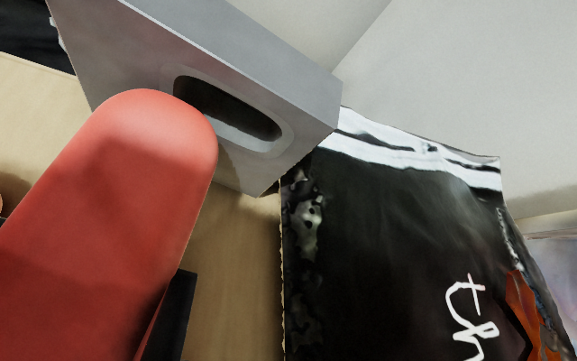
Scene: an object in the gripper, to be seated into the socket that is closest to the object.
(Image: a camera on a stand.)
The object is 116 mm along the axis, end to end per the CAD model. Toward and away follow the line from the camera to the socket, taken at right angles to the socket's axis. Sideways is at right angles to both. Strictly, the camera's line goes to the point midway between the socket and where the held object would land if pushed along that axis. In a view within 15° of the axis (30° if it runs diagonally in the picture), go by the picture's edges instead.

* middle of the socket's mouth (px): (228, 119)
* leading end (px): (183, 106)
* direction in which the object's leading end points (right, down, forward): [0.35, -0.91, 0.24]
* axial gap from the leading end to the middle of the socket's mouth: 3.8 mm
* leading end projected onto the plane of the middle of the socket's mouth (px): (189, 99)
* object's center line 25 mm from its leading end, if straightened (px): (142, 170)
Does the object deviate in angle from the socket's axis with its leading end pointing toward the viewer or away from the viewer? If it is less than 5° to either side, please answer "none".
toward
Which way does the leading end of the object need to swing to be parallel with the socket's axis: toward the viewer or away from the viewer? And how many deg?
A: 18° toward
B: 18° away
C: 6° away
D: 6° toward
B
